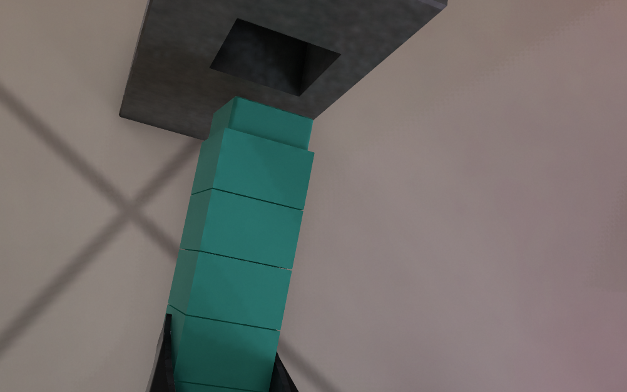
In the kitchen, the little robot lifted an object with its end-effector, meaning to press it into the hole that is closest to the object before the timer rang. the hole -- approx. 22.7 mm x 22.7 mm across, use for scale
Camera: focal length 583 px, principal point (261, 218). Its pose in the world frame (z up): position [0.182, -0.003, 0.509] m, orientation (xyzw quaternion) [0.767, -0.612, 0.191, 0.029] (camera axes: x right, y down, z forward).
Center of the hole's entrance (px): (271, 61)
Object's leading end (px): (261, 115)
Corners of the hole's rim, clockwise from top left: (237, 17), (341, 54), (299, 96), (209, 68)
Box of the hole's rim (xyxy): [209, 17, 341, 96]
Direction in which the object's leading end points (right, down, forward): [0.19, -0.98, 0.10]
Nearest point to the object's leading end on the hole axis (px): (265, 97)
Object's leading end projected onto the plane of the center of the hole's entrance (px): (267, 81)
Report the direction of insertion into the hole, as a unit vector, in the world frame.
[1.00, 0.02, 0.00]
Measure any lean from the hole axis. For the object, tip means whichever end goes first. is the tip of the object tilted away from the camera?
no
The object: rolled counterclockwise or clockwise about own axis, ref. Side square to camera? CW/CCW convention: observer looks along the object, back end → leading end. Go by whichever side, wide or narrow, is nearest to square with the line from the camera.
Clockwise
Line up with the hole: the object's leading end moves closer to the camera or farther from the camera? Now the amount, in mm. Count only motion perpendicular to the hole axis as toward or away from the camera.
Closer, 9.2 mm
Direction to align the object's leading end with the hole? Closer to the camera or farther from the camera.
Closer
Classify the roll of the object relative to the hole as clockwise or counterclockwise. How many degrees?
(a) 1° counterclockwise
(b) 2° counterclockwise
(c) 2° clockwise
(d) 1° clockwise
c
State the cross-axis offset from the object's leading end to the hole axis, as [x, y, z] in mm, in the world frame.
[0.0, 2.4, 8.9]
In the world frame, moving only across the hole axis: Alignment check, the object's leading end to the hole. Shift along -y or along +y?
+y
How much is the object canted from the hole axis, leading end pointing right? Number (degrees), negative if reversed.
1
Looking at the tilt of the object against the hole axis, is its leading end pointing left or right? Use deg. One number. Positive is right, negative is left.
1
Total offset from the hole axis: 9.2 mm
